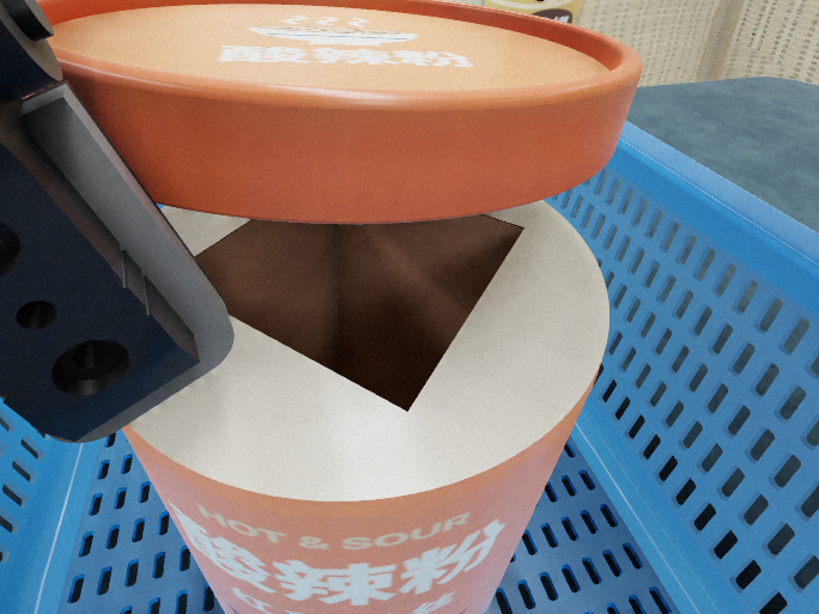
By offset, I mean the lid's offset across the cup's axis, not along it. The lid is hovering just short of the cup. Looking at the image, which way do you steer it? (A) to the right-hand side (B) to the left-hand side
A
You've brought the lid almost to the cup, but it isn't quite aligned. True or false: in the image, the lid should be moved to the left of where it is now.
False
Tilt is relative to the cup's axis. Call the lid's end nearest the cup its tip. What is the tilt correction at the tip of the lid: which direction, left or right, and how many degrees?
Right, 4°
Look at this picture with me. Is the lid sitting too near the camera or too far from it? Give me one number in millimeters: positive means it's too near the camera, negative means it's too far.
-13.3 mm
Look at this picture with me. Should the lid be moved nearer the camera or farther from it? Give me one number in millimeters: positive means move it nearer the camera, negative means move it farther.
+13.3 mm
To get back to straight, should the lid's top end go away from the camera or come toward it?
Toward
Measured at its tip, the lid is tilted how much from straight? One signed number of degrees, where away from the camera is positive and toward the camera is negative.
-4°
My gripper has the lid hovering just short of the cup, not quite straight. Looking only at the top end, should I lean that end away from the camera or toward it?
Toward the camera.
